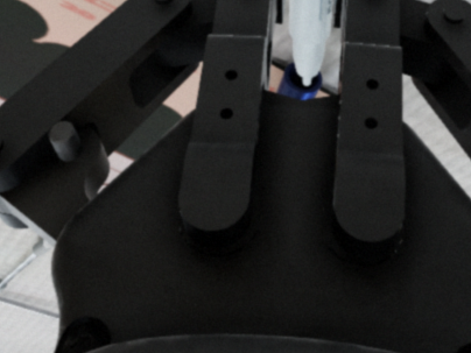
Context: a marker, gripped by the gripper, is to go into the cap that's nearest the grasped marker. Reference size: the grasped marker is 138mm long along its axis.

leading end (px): (306, 82)
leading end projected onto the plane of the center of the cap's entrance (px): (301, 94)
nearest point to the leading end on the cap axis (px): (308, 64)
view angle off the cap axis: 39°

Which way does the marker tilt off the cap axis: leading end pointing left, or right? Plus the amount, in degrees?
right, 14°

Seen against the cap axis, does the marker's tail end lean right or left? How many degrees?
left, 14°

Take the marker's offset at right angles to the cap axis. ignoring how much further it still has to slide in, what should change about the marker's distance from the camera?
make it farther

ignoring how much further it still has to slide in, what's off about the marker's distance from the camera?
it's too close
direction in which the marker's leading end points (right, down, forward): [-0.04, 0.71, 0.71]
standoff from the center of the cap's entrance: 0.74 cm
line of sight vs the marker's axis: 41°
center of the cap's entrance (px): (303, 76)
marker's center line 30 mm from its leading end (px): (310, 22)
